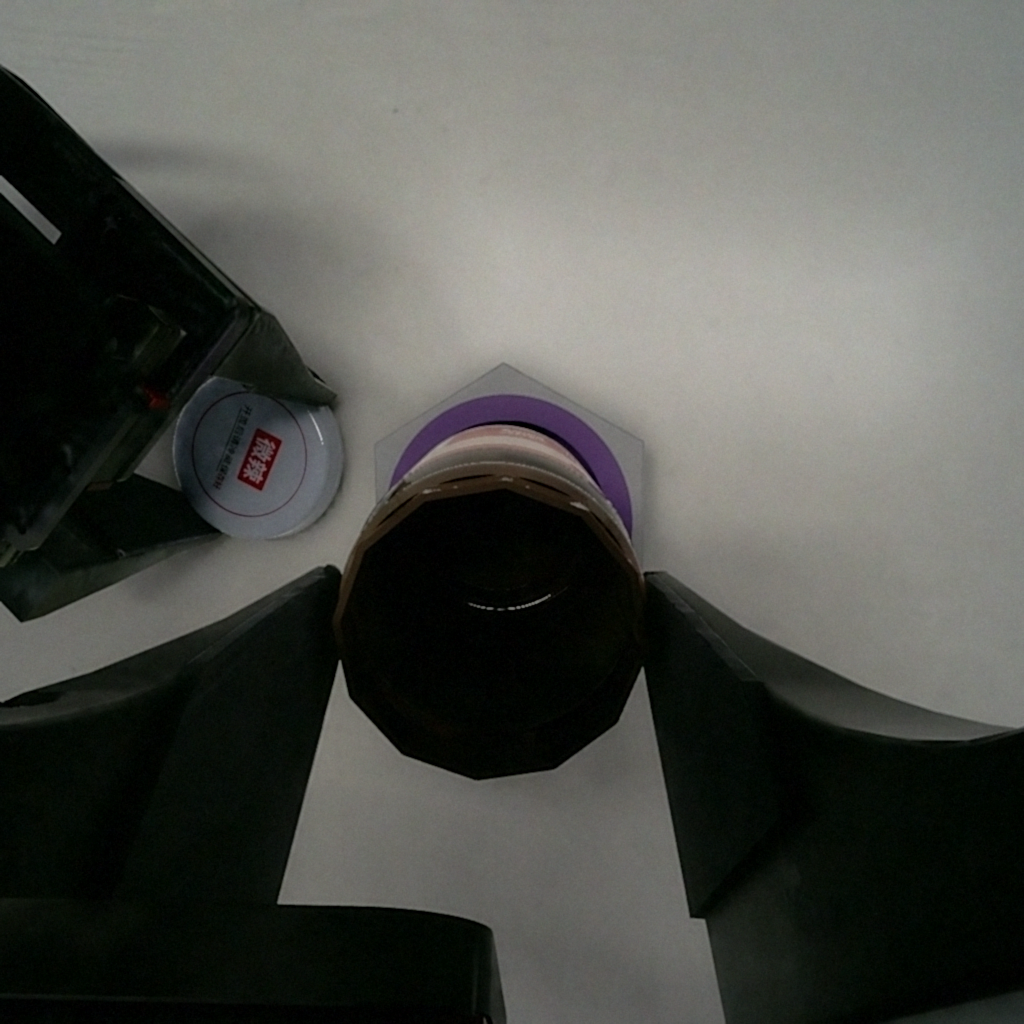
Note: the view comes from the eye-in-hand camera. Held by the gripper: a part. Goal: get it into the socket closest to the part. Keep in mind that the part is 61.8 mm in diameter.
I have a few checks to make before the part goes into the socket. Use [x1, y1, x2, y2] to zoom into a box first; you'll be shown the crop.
[270, 270, 780, 780]
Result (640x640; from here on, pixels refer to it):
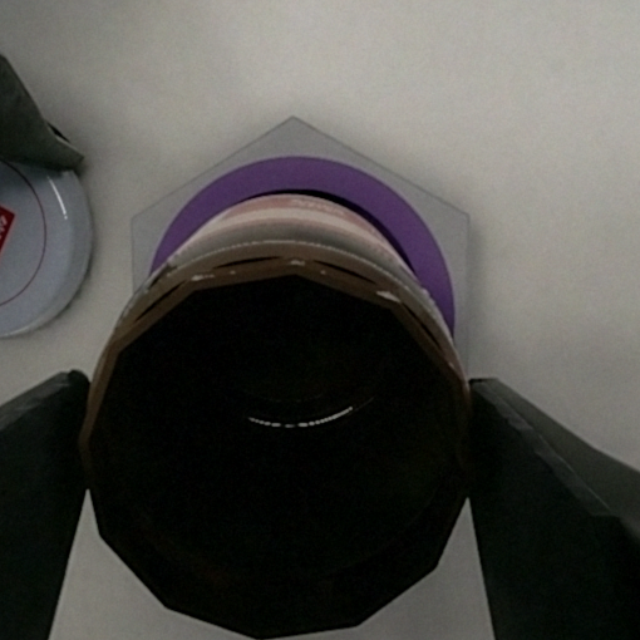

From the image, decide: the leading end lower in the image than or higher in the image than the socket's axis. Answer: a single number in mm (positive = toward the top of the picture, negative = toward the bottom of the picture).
0

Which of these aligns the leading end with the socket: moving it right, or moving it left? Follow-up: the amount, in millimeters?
1 mm left

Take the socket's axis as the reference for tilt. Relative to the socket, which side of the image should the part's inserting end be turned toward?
Right

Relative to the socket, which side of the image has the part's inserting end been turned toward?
Left

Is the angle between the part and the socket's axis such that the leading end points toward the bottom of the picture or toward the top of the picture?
up

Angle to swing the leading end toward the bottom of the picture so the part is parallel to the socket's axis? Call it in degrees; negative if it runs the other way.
5
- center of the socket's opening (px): (294, 315)
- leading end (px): (288, 319)
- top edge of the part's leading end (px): (287, 200)
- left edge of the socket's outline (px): (173, 313)
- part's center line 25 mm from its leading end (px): (286, 343)
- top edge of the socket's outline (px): (294, 187)
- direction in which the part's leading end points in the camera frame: [0.00, -0.19, 0.98]
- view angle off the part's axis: 12°
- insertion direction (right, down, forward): [0.18, -0.10, 0.98]

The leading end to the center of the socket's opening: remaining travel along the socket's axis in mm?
Unclear from nearly end-on: probably 9 to 33 mm. A look from the side would help.
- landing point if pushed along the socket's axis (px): (297, 314)
